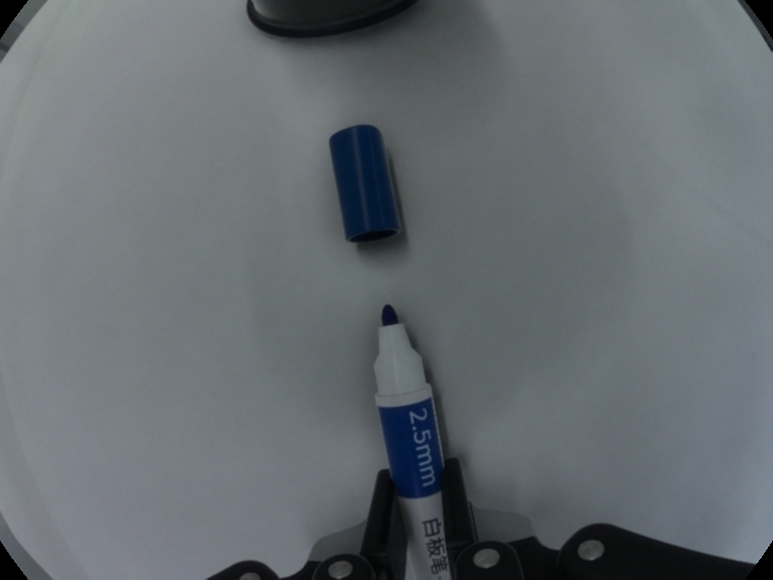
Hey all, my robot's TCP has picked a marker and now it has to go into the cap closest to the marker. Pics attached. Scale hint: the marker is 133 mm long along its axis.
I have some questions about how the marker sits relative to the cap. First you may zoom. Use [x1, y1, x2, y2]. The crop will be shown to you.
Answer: [240, 170, 490, 420]
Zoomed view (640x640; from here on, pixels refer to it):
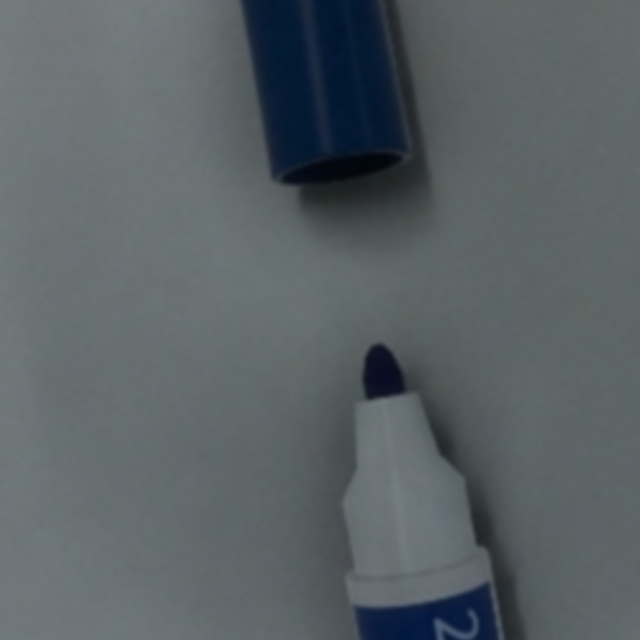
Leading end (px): [376, 343]
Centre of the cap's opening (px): [342, 169]
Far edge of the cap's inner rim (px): [344, 179]
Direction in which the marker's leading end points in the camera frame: [-0.18, -0.97, 0.15]
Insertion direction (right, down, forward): [-0.18, -0.98, 0.02]
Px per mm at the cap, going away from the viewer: 1.7
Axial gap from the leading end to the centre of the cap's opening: 19.8 mm
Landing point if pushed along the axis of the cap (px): [344, 165]
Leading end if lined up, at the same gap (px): [373, 343]
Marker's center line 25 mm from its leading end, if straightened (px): [416, 563]
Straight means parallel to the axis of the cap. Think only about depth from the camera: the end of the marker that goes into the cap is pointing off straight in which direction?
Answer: Away from the camera
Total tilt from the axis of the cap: 7.4°
